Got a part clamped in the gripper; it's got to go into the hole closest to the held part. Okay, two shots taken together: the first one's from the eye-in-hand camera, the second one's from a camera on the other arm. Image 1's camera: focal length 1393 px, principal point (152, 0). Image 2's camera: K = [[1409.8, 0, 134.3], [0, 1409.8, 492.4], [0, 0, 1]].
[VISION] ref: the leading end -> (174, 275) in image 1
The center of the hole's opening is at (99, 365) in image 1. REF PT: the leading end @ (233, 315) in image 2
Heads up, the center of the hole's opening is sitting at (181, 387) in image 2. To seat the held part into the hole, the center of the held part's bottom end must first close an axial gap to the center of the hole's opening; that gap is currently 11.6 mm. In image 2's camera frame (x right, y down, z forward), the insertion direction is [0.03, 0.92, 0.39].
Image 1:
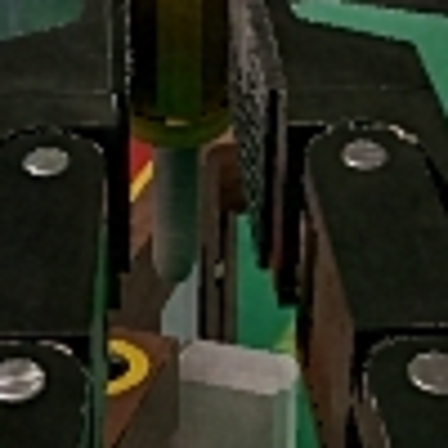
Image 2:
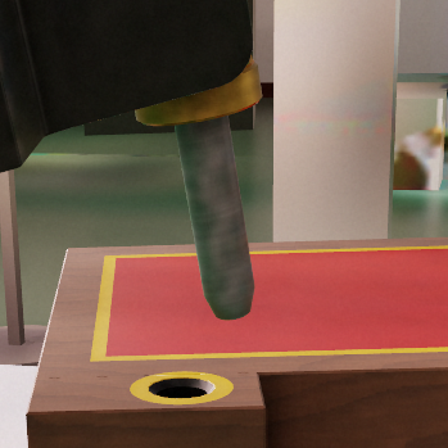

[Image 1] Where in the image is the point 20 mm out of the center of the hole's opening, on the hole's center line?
(96, 228)
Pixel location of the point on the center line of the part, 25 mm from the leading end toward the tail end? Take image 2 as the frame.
(197, 100)
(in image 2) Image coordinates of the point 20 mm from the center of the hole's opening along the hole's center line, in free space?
(178, 229)
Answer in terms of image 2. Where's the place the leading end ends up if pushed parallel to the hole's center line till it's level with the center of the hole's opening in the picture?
(233, 408)
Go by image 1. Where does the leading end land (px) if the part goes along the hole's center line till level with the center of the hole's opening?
(174, 352)
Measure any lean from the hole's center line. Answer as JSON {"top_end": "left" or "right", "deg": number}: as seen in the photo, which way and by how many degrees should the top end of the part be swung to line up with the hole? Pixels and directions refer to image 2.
{"top_end": "right", "deg": 9}
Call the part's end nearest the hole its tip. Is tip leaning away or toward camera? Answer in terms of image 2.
away
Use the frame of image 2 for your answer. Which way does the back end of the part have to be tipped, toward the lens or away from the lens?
Away from the lens
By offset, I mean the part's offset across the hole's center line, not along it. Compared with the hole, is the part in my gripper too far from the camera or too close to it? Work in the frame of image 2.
It's too close to the camera.
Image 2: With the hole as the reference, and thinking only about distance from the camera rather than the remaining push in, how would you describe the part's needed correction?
Further from the camera
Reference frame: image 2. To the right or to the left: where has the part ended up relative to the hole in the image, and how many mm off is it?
To the right, 6 mm
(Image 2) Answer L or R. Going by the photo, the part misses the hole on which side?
R
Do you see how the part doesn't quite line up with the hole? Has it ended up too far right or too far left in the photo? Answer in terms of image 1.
It's ended up too far right.
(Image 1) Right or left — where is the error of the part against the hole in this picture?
Right
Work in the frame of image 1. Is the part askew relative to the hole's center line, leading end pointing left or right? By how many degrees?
0°
